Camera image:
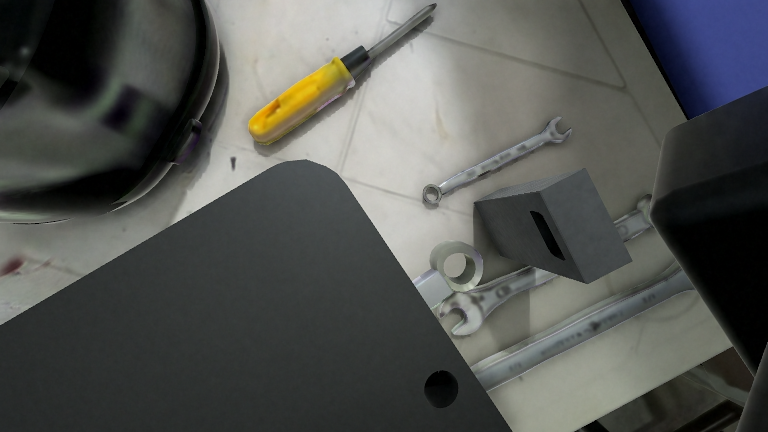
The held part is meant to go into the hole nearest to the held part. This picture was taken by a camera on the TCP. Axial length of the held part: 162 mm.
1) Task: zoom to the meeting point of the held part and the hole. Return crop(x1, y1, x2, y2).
crop(410, 110, 610, 310)
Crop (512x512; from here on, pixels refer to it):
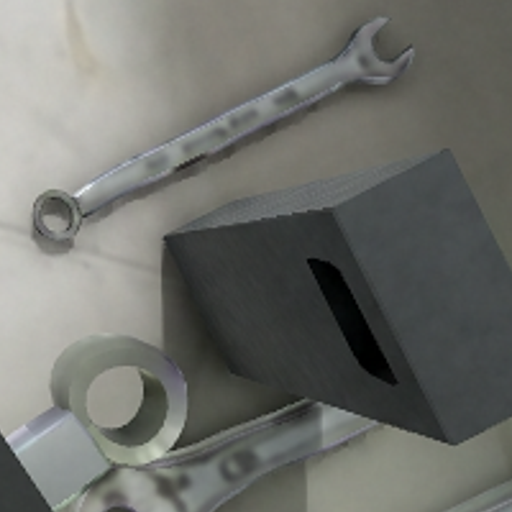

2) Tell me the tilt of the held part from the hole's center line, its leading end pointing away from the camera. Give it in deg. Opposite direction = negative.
1

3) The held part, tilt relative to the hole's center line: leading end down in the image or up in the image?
Up

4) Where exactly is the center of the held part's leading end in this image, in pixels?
(170, 362)

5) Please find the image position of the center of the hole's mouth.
(349, 319)

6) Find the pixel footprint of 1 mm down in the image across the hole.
5.9

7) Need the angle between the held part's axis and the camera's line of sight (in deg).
75

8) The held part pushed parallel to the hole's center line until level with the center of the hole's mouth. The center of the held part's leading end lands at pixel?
(326, 283)

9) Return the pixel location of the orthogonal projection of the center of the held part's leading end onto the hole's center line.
(192, 400)
